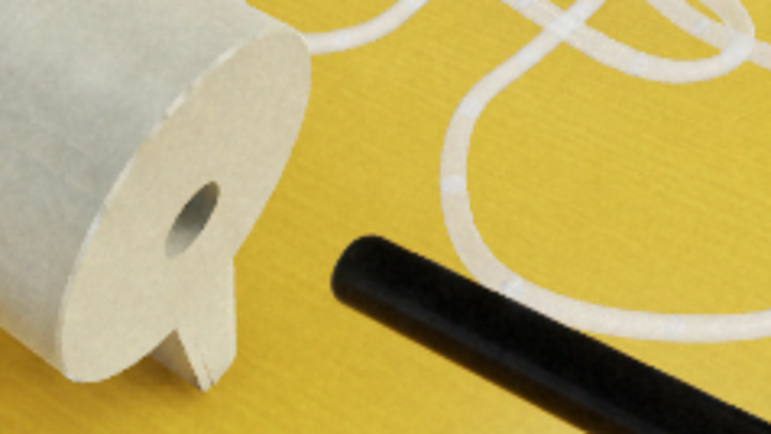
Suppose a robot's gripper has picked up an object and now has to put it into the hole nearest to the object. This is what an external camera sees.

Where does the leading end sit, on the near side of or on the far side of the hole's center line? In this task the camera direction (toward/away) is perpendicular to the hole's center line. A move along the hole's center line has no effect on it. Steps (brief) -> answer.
Leading end at (342, 261), hole at (192, 220)
Gap along the axis ≈ 22.6 mm
Pushed straight in, it lands at (203, 177)
Its miss has a component of 14.3 px to the near side
Scale that way ≈ 2.33 px/mm
Offset = 14.3 / 2.33 = 6.1 mm
=> near side
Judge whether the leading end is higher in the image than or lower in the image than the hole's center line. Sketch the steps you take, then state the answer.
Leading end at (342, 261), hole at (192, 220)
Gap along the axis ≈ 22.6 mm
Pushed straight in, it lands at (203, 177)
Its miss has a component of 43.1 px toward the top of the picture
Scale that way ≈ 7.13 px/mm
Offset = 43.1 / 7.13 = 6.0 mm
=> higher
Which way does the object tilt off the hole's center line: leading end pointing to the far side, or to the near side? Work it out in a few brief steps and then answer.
If it were straight, the object would be seen about 79° from end-on
It's seen about 75° from end-on
Its tail end leans 79 - 75 = 4° to the near side, so its leading end points to the far side
=> far side
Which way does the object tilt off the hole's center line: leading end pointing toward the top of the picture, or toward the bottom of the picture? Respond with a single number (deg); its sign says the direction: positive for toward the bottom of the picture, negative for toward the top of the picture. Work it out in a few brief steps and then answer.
Leading end at (342, 261)
30 mm back along its center line: (572, 377)
If it were straight, that would be at (561, 393)
The difference has a component of 18.7 px toward the top of the picture
At about 8.9 px/mm, that's 18.7 / 8.9 = 2.1 mm
Its tail end leans asin(2.1 / 30) = 4° that way, so its leading end points toward the bottom of the picture
=> 4
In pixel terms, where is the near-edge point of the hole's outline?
(178, 213)
